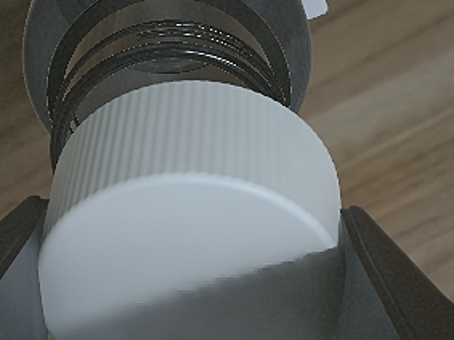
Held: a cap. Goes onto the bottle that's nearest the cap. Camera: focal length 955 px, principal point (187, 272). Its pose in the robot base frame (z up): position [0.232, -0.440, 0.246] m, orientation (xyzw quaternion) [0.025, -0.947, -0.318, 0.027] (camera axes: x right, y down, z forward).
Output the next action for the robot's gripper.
Tilt the cap's tail end 5 degrees to the right and 6 degrees toward the viewer, pivoting on its leading end. Move the cap 3 mm to the left and 2 mm toward the viewer. Then push it straight on.
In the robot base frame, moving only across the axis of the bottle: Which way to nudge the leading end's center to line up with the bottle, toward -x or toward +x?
+x
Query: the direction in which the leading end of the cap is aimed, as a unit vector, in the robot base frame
[-0.07, -0.12, -0.99]
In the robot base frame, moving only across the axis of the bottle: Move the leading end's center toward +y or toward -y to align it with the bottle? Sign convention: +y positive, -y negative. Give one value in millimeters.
-2
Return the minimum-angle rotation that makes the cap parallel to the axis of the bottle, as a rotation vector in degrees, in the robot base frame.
[7, -4, 0]
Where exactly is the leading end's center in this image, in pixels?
(195, 202)
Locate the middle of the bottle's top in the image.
(171, 160)
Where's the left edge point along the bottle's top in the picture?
(49, 167)
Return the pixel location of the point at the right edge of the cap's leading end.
(339, 201)
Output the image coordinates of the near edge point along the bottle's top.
(164, 44)
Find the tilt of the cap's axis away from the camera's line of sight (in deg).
39 degrees
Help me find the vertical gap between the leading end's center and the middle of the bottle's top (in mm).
8 mm
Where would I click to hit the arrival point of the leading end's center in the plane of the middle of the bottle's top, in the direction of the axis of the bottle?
(193, 171)
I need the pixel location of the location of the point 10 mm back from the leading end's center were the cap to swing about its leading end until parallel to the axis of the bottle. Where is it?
(199, 246)
